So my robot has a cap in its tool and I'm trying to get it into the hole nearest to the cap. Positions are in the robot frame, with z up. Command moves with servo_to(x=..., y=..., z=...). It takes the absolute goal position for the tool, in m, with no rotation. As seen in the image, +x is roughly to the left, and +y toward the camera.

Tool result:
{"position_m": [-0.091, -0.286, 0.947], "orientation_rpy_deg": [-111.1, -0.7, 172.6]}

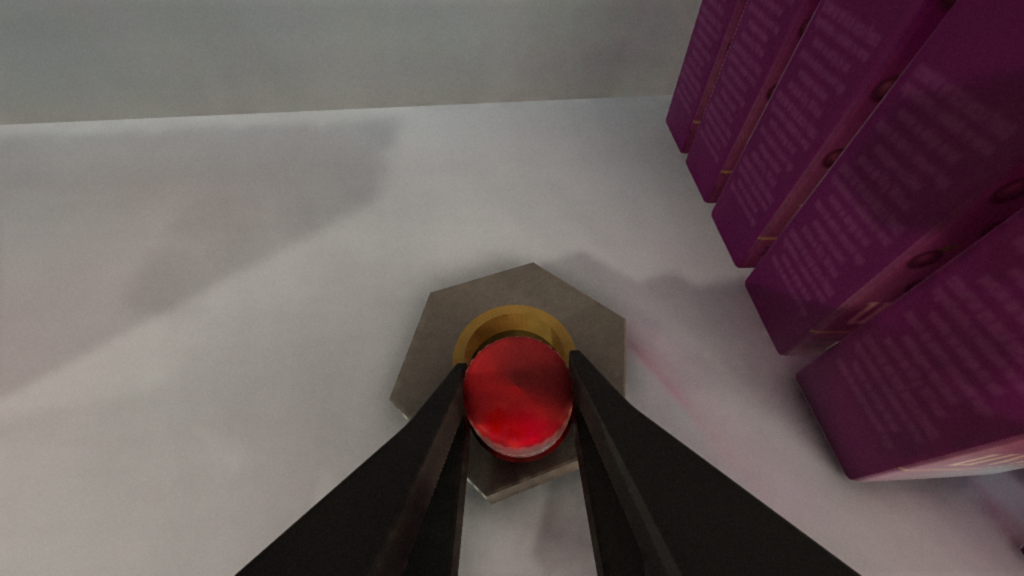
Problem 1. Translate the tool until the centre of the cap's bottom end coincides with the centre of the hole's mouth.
servo_to(x=-0.092, y=-0.306, z=0.940)
